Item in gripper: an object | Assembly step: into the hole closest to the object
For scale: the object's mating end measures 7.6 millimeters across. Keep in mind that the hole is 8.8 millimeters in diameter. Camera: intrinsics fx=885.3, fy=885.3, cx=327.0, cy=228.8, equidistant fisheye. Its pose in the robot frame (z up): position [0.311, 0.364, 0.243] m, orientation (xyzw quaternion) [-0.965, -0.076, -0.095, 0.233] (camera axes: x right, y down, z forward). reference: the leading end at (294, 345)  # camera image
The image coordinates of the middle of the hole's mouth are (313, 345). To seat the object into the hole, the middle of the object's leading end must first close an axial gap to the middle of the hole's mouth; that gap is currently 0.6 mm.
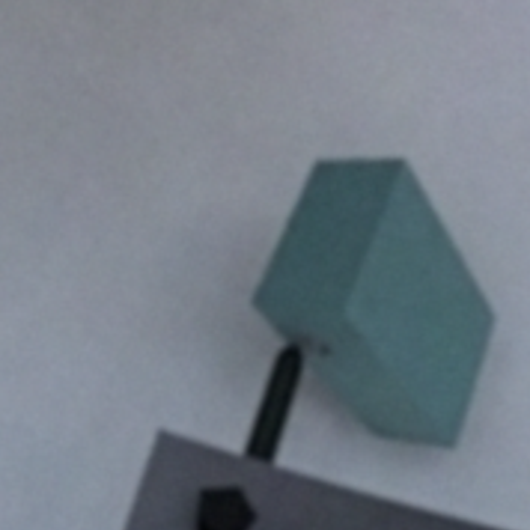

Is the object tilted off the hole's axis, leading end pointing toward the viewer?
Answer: No

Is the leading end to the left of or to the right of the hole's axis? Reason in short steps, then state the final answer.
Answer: Leading end at (294, 345), hole at (313, 345)
Gap along the axis ≈ 0.6 mm
Pushed straight in, it lands at (295, 343)
Its miss has a component of 17.1 px to the left
Scale that way ≈ 4.17 px/mm
Offset = 17.1 / 4.17 = 4.1 mm
Answer: Left

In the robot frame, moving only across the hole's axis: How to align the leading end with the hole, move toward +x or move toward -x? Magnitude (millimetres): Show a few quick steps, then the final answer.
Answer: Move to the right ≈ 4.1 mm, along [0.97, -0.25, 0.06]
Move away from the viewer ≈ -2.9 mm, along [0.06, -0.01, -1.00]
x: 4.1 × 0.97 + -2.9 × 0.06 = 3.8 mm
Answer: +x, 3.8 mm

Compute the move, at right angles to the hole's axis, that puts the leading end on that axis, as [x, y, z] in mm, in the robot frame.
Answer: [3.8, -1.0, 3.1]

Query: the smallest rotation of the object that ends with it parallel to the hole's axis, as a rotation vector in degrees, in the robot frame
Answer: [13, -3, -4]

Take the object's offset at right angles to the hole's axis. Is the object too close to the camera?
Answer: No.

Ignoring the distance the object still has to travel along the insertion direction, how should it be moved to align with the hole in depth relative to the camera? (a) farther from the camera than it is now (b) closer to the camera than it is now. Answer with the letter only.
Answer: b

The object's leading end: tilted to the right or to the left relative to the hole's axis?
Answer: Left

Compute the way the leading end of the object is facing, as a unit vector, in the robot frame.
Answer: [0.19, 0.96, -0.23]

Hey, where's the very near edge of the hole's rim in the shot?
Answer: (316, 339)

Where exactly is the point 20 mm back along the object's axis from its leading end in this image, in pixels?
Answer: (272, 414)

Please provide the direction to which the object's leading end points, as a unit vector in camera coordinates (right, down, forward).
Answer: [0.23, -0.71, 0.67]

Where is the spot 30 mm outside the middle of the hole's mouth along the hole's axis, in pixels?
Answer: (266, 458)

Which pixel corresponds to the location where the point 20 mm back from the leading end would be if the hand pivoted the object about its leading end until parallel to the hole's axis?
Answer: (263, 418)

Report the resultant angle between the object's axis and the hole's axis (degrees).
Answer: 14 degrees
